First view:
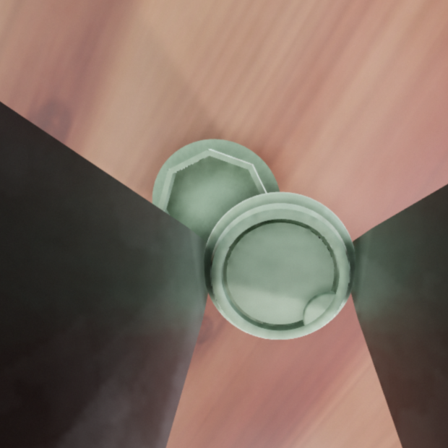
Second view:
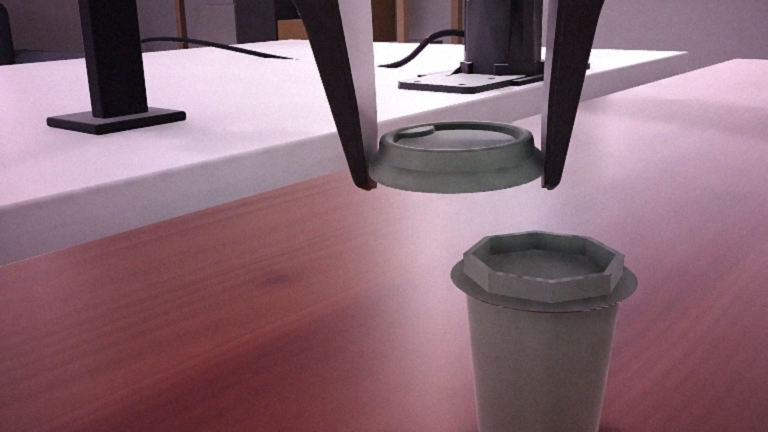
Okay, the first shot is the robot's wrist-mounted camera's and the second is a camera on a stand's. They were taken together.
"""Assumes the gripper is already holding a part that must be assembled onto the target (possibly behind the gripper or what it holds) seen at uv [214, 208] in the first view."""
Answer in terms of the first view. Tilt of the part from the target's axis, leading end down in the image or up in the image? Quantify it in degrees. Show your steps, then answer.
Leading end at (279, 267)
10 mm back along its center line: (281, 281)
If it were straight, that would be at (280, 282)
The difference has a component of 1.0 px up in the image
At about 4.37 px/mm, that's 1.0 / 4.37 = 0.2 mm
Its back end leans asin(0.2 / 10) = 1° that way, so its leading end points down in the image
Answer: Down, 1°
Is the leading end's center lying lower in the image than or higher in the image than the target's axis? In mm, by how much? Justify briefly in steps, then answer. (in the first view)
Leading end at (279, 267), target at (214, 208)
Gap along the axis ≈ 13.9 mm
Pushed straight on, it lands at (279, 250)
Its miss has a component of 41.4 px down in the image
Scale that way ≈ 3.6 px/mm
Offset = 41.4 / 3.6 = 11.5 mm
Answer: Lower, 11.5 mm
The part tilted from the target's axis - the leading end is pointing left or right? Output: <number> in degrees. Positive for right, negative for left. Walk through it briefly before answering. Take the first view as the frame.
Leading end at (279, 267)
10 mm back along its center line: (281, 281)
If it were straight, that would be at (280, 282)
The difference has a component of 0.9 px right
At about 4.69 px/mm, that's 0.9 / 4.69 = 0.2 mm
Its back end leans asin(0.2 / 10) = 1° that way, so its leading end points left
Answer: -1
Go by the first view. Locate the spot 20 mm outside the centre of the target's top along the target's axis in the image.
(199, 226)
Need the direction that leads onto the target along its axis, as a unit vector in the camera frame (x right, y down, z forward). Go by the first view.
[-0.01, -0.28, 0.96]
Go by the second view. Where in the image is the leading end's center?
(456, 169)
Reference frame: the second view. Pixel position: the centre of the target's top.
(542, 254)
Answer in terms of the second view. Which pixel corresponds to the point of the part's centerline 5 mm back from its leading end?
(455, 145)
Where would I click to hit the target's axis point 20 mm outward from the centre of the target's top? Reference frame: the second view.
(546, 152)
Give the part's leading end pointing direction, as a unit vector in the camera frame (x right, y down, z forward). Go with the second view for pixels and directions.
[0.05, 0.95, 0.30]
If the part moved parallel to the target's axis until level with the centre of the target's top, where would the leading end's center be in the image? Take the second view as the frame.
(456, 234)
